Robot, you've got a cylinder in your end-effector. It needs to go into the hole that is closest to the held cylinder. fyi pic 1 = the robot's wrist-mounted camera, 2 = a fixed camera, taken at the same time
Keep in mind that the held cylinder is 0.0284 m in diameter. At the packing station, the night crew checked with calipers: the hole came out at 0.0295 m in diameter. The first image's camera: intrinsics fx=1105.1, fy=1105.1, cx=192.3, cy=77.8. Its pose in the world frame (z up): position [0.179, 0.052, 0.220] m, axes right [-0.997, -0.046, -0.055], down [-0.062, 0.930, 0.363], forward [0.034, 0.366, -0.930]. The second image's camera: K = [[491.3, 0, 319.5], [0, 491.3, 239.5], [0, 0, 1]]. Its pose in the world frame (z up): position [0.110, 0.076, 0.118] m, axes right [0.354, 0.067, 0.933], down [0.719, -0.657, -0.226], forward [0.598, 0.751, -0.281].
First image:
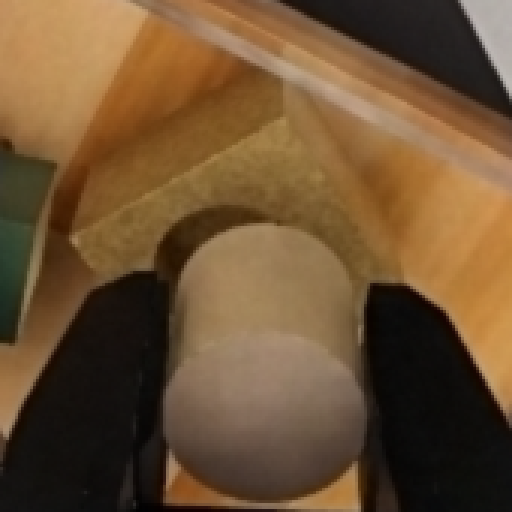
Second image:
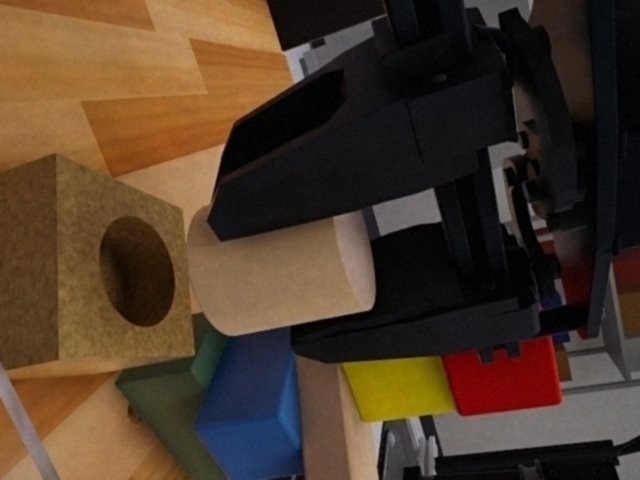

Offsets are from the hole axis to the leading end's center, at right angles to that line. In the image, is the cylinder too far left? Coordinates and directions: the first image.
No

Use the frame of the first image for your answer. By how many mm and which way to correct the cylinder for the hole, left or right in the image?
6.3 mm left

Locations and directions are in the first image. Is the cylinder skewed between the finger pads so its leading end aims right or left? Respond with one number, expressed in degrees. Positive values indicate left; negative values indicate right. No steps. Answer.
0.1

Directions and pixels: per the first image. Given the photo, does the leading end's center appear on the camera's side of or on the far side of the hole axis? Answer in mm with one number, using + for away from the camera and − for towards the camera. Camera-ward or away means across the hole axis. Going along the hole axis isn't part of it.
-14.1

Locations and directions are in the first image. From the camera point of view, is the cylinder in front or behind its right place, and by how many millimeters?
In front, 14.1 mm
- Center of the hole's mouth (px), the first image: (228, 273)
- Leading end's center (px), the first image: (264, 300)
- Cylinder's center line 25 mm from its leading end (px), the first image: (264, 399)
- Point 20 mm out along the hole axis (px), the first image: (226, 333)
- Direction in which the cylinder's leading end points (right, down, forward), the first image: [0.06, -0.37, 0.93]
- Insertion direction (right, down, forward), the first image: [0.05, -0.36, 0.93]
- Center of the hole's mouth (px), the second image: (140, 270)
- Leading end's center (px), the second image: (223, 269)
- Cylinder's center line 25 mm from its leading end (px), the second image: (333, 244)
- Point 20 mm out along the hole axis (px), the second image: (207, 254)
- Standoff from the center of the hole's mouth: 31.2 mm
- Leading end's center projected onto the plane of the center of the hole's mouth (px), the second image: (105, 297)
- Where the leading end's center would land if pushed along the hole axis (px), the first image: (263, 208)

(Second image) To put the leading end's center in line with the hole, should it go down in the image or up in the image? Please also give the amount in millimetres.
Up, 4.4 mm

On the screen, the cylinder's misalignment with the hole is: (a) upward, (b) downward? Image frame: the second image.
(b) downward

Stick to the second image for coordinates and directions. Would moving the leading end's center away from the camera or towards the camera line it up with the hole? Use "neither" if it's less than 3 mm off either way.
Away
